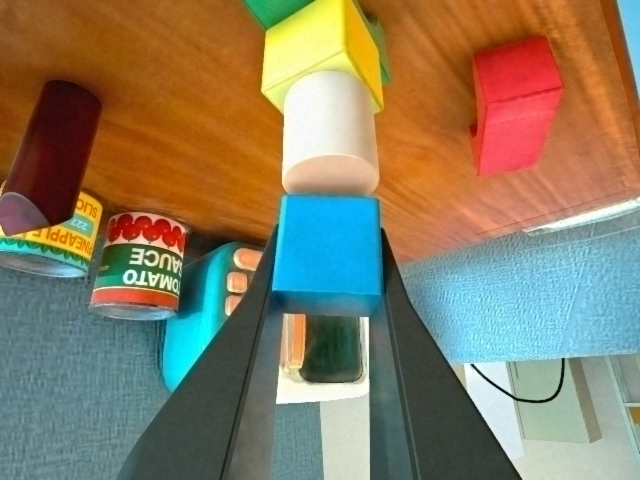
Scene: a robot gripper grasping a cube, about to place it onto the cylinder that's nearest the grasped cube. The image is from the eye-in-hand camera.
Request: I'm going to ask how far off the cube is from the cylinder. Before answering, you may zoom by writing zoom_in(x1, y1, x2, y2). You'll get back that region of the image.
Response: zoom_in(190, 50, 450, 310)
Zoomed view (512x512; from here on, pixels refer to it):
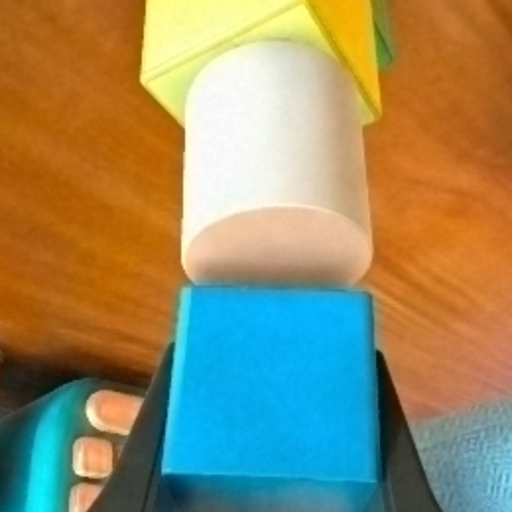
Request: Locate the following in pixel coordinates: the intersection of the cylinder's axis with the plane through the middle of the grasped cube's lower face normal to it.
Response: (278, 286)
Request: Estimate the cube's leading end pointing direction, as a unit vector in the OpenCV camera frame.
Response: [0.04, -0.91, 0.40]
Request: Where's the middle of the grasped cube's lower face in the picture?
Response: (274, 331)
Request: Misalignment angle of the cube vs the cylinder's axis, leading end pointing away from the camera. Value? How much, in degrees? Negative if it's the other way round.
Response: 1
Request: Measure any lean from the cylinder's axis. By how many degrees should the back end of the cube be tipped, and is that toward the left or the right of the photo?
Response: 3°, toward the right.
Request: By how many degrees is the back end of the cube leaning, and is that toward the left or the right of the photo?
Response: 3°, toward the left.
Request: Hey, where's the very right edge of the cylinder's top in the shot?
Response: (373, 260)
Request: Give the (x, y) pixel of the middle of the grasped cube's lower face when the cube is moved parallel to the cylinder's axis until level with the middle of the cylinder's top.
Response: (274, 310)
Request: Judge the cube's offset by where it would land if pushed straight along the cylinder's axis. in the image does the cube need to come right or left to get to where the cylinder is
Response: right
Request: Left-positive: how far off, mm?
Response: 0.7 mm
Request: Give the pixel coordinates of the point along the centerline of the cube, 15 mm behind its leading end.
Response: (271, 415)
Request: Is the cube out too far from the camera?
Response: Yes
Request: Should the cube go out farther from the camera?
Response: No
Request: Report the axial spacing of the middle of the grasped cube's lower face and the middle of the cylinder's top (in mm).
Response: 3.9
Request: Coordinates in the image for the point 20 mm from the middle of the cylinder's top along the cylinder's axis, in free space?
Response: (281, 387)
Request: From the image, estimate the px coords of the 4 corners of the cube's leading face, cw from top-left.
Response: (179, 282), (375, 290), (351, 370), (194, 363)
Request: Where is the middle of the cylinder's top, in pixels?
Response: (277, 263)
